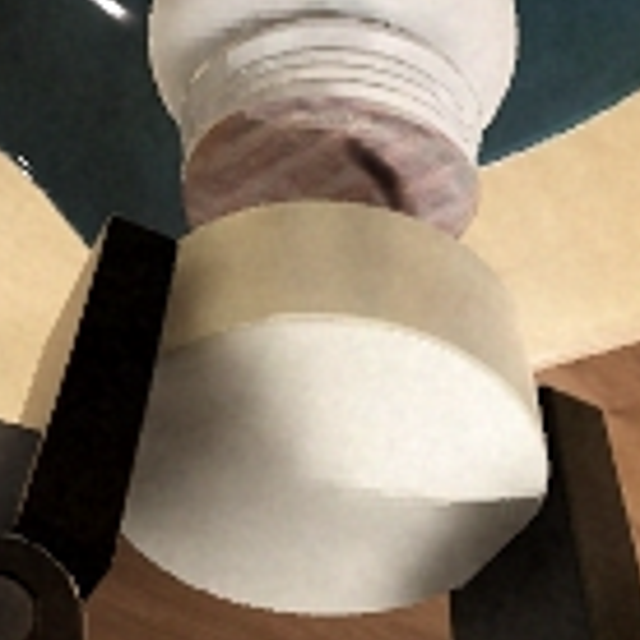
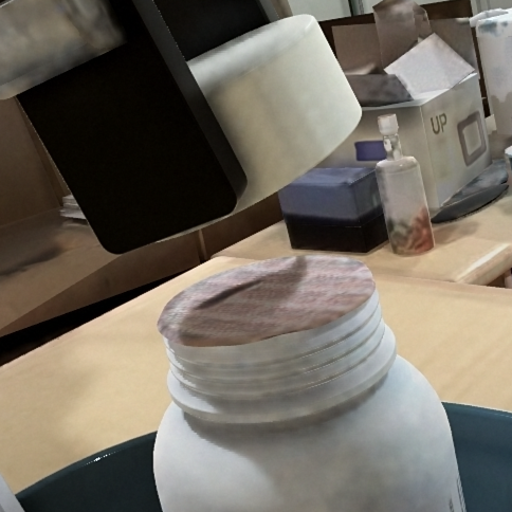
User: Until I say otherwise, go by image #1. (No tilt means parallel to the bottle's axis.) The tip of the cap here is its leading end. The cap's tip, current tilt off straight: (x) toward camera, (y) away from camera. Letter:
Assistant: y
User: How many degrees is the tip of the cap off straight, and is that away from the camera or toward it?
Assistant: 15.3°, away from the camera
